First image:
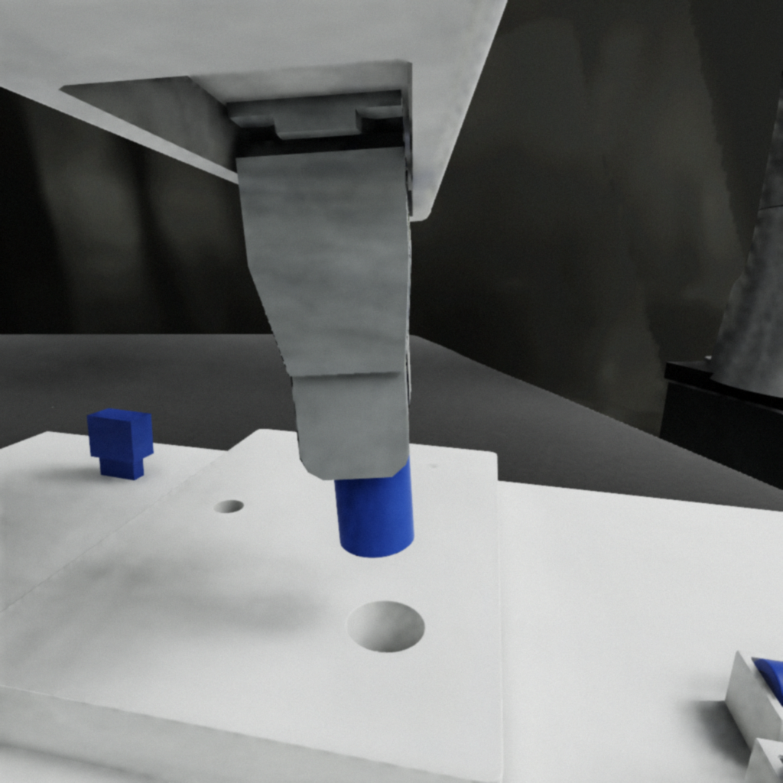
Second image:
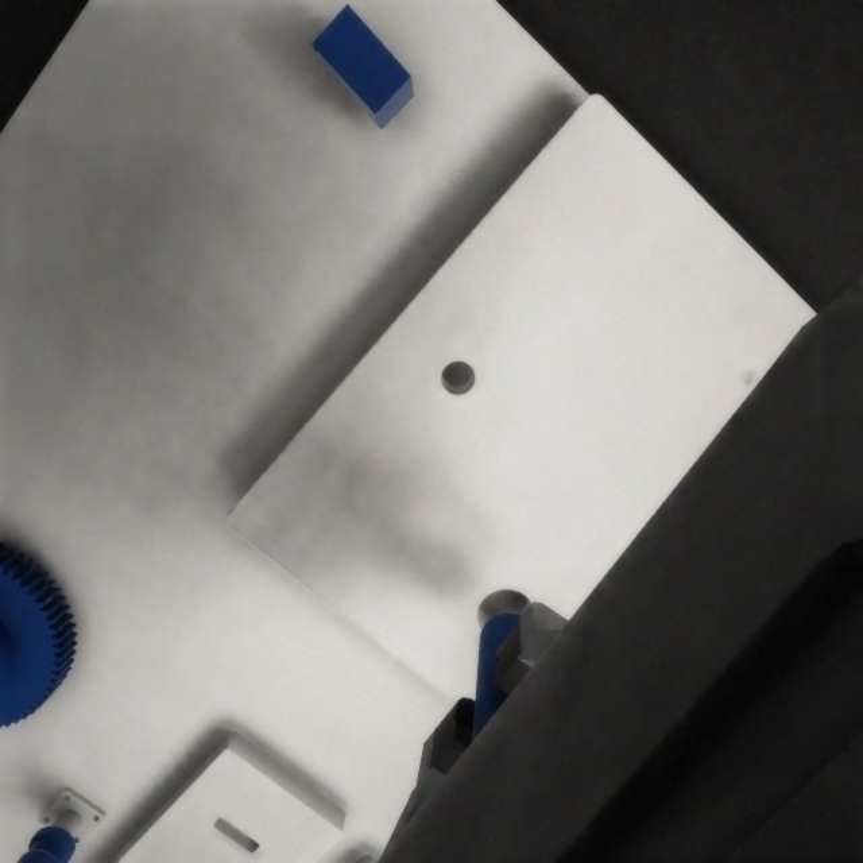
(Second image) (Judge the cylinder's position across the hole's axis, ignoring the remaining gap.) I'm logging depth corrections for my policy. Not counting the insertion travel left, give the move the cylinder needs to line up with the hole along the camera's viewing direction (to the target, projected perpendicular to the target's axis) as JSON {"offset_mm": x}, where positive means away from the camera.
{"offset_mm": 3.5}
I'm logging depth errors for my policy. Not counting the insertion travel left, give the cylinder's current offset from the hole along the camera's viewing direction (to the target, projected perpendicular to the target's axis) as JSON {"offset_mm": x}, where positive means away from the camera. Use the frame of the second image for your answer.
{"offset_mm": -3.5}
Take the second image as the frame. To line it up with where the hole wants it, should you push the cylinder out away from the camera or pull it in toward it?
Push out
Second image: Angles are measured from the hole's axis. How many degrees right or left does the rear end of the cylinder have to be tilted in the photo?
4° right.
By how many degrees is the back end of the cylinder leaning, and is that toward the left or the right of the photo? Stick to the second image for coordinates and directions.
4°, toward the left.
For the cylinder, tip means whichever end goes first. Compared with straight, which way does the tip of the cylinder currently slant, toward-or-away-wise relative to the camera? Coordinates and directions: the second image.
Away from the camera
